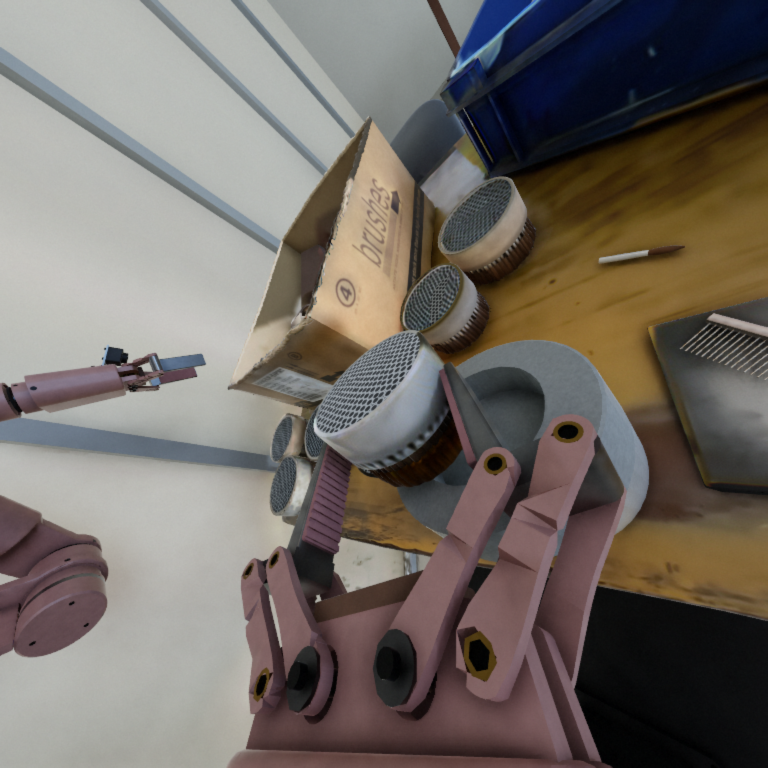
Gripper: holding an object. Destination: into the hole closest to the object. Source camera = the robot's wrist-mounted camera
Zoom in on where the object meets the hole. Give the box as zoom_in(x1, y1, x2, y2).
zoom_in(280, 260, 590, 570)
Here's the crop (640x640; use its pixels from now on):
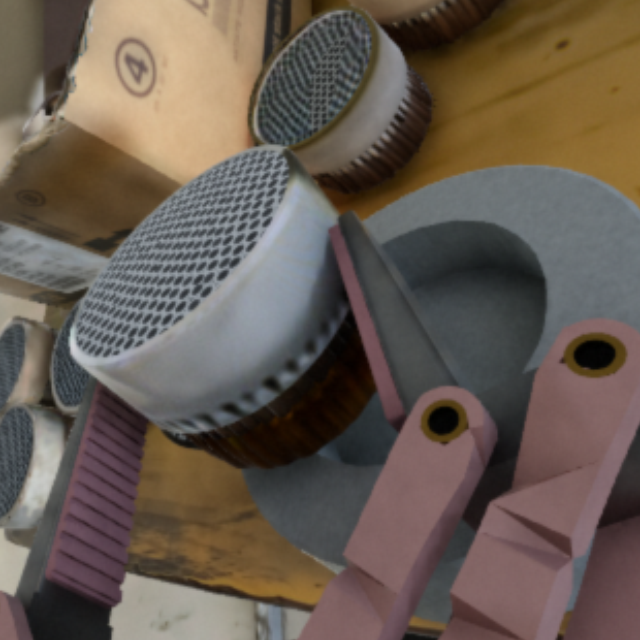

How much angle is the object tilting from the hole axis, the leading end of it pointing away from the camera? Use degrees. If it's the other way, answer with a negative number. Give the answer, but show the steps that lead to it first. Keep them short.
If it were straight, the object would be seen about 57° from end-on
It's seen about 52° from end-on
Its tail end leans 57 - 52 = 5° towards the camera, so its leading end points away from the camera
=> +5

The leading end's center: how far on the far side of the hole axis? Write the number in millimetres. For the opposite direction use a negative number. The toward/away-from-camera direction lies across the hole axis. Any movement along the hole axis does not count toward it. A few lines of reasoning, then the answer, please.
Leading end at (289, 361), hole at (393, 329)
Gap along the axis ≈ 4.8 mm
Pushed straight in, it lands at (298, 370)
Its miss has a component of 42.9 px away from the camera
Scale that way ≈ 2.03 px/mm
Offset = 42.9 / 2.03 = 21.1 mm
=> +21.1

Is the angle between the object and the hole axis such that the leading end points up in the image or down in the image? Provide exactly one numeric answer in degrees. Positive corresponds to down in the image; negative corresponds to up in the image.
+5
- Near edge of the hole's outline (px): (502, 402)
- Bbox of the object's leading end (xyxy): [200, 275, 396, 471]
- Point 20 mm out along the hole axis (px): (350, 287)
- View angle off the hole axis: 51°
